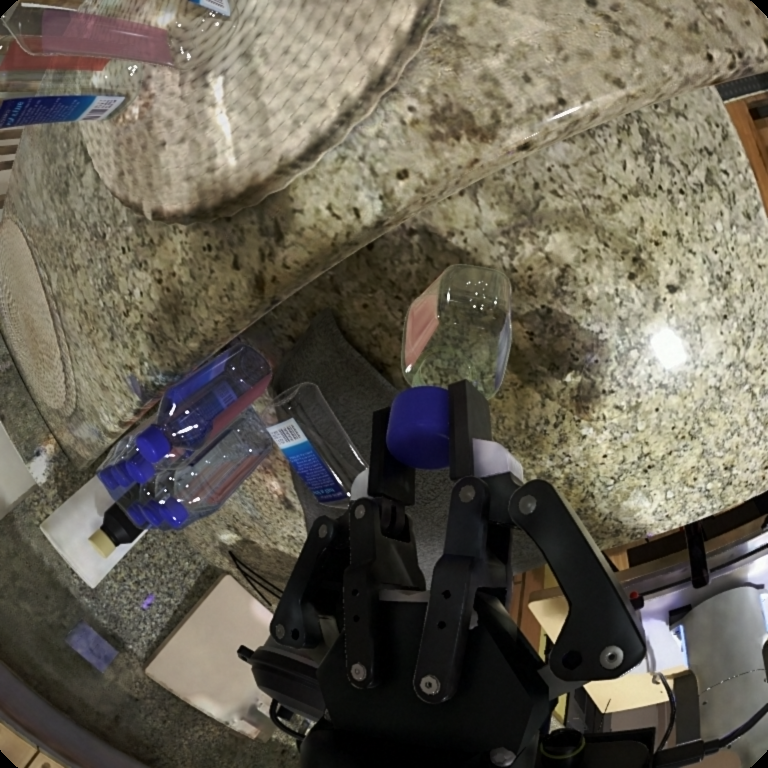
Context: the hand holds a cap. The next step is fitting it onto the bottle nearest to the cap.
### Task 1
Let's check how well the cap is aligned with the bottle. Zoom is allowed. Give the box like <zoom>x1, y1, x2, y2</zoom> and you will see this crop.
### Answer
<zoom>350, 300, 510, 460</zoom>
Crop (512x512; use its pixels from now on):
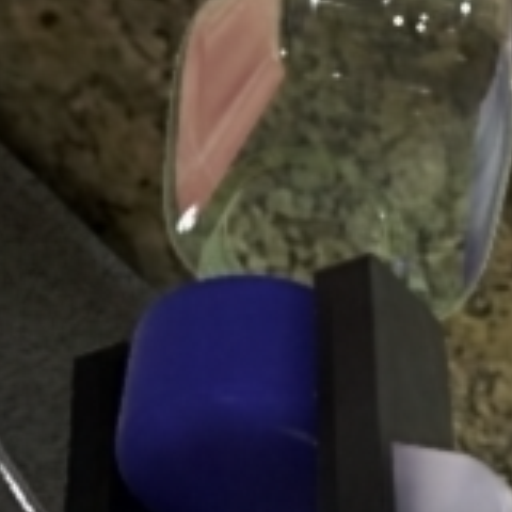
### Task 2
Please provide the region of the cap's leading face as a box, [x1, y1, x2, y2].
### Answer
[134, 272, 381, 428]
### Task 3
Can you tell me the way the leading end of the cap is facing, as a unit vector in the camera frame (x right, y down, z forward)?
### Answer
[0.17, -0.73, 0.66]
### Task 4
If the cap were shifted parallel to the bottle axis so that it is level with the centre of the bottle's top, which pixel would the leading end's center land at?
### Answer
[289, 277]
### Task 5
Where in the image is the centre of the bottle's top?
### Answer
[283, 287]
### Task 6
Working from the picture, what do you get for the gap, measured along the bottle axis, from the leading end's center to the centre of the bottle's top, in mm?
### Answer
22 mm
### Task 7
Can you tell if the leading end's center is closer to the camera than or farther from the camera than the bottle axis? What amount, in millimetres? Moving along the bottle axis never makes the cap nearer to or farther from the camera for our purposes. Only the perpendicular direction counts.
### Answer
Closer, 2 mm
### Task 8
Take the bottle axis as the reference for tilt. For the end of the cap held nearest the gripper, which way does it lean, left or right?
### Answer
right
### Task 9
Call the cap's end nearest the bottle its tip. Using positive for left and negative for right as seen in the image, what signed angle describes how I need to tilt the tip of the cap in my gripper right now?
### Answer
-13°
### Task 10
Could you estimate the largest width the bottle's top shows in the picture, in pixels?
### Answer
178 px
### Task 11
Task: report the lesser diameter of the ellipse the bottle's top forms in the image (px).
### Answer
153 px
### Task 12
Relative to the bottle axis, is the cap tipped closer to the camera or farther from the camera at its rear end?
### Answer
Farther
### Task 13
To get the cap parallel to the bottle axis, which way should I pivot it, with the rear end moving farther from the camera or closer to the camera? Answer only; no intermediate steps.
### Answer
Closer
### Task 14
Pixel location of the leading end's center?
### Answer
[257, 356]
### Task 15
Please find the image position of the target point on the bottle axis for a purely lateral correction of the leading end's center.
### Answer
[251, 367]
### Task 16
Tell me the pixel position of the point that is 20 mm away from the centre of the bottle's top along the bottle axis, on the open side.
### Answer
[253, 360]
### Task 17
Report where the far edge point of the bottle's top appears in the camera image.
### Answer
[255, 357]
